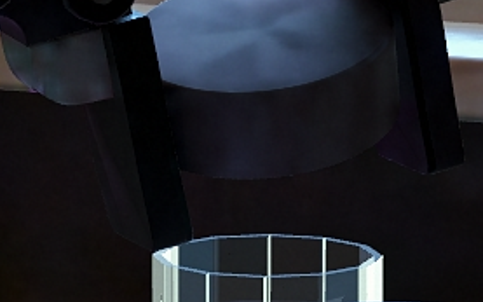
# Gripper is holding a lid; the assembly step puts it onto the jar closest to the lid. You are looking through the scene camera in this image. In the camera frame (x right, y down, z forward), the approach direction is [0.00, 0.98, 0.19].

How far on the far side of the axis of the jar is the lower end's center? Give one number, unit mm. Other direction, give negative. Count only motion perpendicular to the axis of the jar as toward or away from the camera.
+0.2

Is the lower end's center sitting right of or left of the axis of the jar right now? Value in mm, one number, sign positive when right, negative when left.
-0.1

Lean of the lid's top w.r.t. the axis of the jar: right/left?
left

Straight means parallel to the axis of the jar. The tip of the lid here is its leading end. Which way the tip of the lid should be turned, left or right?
It should be turned to the left.

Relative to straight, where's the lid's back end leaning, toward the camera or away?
It's leaning toward the camera.

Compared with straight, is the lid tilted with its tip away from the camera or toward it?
It's tilted with its tip away from the camera.
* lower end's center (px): x=267, y=115
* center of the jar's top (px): x=267, y=255
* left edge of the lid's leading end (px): x=134, y=125
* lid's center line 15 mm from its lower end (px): x=258, y=31
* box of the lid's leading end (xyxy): [134, 54, 400, 179]
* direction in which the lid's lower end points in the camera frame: [0.10, 0.87, 0.49]
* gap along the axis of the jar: 22.8 mm
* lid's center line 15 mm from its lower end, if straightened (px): x=267, y=22
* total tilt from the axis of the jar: 19°
